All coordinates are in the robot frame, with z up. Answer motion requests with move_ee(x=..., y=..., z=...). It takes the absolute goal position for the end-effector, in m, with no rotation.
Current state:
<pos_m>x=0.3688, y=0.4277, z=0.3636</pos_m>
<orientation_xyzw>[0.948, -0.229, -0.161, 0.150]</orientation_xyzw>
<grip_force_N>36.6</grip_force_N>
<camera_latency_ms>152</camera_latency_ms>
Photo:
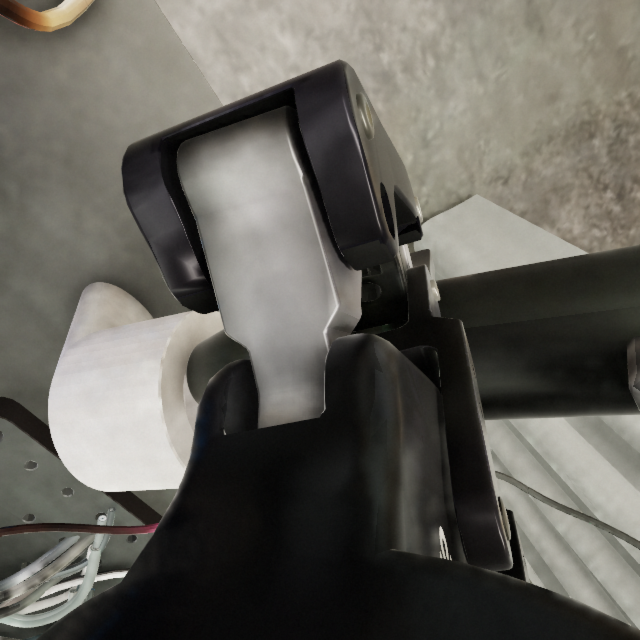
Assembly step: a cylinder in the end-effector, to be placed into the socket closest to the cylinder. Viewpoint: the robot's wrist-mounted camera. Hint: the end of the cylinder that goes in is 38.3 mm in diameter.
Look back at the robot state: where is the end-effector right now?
x=0.3688, y=0.4277, z=0.3636
